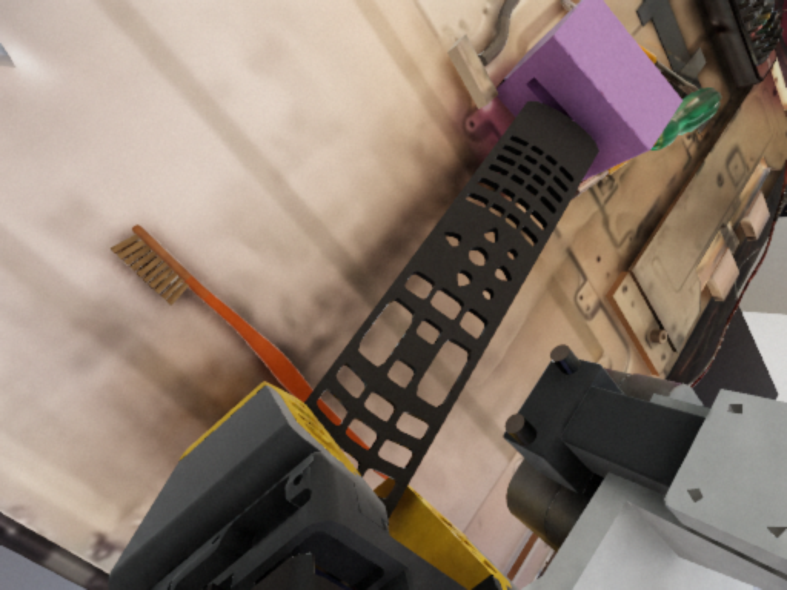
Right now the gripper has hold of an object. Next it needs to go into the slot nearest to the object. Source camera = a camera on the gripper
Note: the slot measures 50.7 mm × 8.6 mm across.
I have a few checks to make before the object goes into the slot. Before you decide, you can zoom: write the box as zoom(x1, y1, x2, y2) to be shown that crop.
zoom(350, 40, 670, 360)
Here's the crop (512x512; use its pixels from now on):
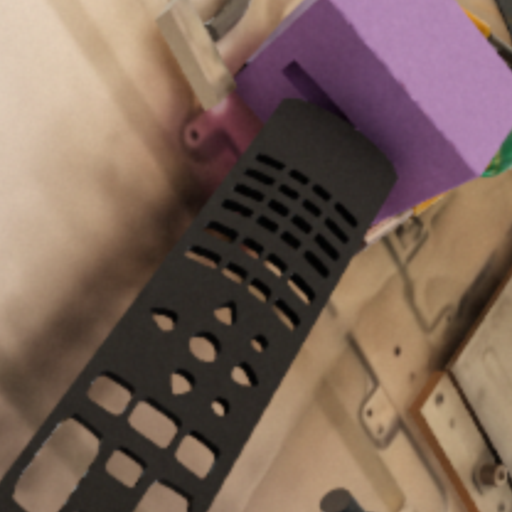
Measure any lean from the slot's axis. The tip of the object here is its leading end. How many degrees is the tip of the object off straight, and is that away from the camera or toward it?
7°, away from the camera
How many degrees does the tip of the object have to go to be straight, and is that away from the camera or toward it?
7°, toward the camera
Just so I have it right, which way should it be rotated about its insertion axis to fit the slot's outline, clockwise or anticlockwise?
Clockwise
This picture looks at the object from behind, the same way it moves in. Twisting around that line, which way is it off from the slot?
Counterclockwise.
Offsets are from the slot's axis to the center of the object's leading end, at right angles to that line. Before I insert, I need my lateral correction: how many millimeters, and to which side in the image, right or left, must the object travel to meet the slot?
6 mm, left
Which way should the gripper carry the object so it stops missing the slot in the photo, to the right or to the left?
It should carry it to the left.
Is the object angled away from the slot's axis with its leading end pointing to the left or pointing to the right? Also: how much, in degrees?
3° left
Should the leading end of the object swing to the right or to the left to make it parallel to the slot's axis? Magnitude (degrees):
3° right
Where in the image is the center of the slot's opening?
(334, 117)
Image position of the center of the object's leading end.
(344, 131)
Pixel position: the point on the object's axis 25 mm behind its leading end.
(317, 172)
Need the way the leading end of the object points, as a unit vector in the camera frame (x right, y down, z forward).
[0.53, -0.73, 0.42]
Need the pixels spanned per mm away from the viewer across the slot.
2.3
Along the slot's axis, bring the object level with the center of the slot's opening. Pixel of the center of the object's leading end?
(348, 125)
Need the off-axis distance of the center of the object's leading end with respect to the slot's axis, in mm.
6
